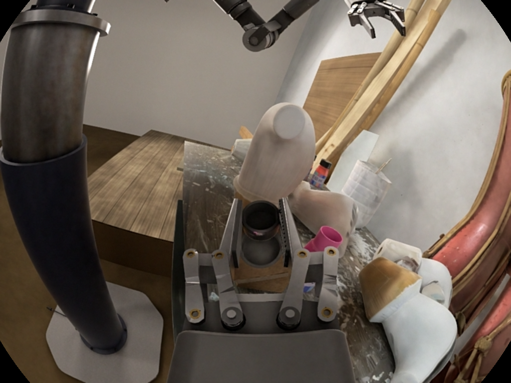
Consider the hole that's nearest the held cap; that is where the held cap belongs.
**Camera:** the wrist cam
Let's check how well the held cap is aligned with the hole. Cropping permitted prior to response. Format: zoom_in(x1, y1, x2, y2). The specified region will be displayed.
zoom_in(220, 160, 340, 280)
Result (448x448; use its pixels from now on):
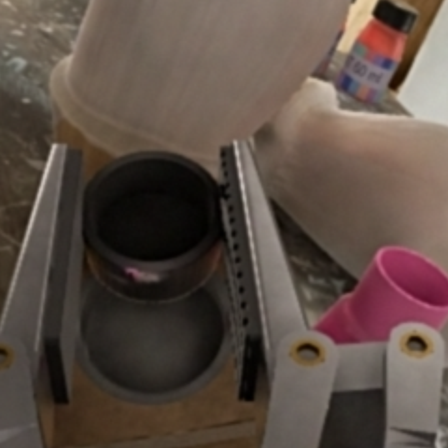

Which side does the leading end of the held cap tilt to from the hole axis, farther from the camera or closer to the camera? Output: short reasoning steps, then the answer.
If it were straight, the held cap would be seen about 24° from end-on
It's seen about 31° from end-on
Its back end leans 31 - 24 = 7° farther from the camera, so its leading end points closer to the camera
Final answer: closer

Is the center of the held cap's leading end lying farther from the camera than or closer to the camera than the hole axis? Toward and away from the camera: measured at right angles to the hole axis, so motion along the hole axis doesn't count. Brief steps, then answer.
Leading end at (153,244), hole at (152,322)
Gap along the axis ≈ 8.0 mm
Pushed straight in, it lands at (155,256)
Its miss has a component of 64.4 px farther from the camera
Scale that way ≈ 3.53 px/mm
Offset = 64.4 / 3.53 = 18.2 mm
Final answer: farther

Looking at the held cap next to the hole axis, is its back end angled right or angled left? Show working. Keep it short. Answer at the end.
Leading end at (153,244)
10 mm back along its center line: (152,224)
If it were straight, that would be at (150,229)
The difference has a component of 3.1 px right
At about 4.03 px/mm, that's 3.1 / 4.03 = 0.8 mm
Its back end leans asin(0.8 / 10) = 5° that way, so its leading end points left
Final answer: right

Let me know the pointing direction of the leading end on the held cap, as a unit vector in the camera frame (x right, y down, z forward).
[0.04, 0.65, 0.76]

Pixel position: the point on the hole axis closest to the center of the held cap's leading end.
(150,313)
